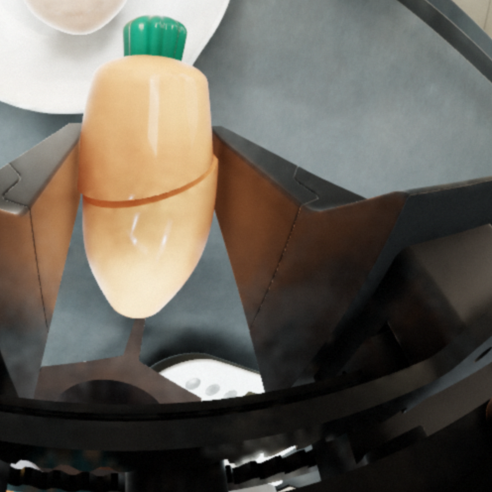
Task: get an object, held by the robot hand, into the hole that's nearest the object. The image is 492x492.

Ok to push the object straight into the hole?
No. Tilt the object's tail end 12° towards the camera, pivoting on its leading end. Move the object 0.0021 m left and 0.0172 m towards the camera. Then slide it straight in.
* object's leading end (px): (134, 315)
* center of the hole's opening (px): (109, 421)
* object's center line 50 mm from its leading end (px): (151, 147)
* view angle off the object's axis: 59°
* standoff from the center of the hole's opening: 0.0344 m
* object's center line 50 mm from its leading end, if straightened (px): (156, 156)
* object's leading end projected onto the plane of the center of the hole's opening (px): (122, 383)
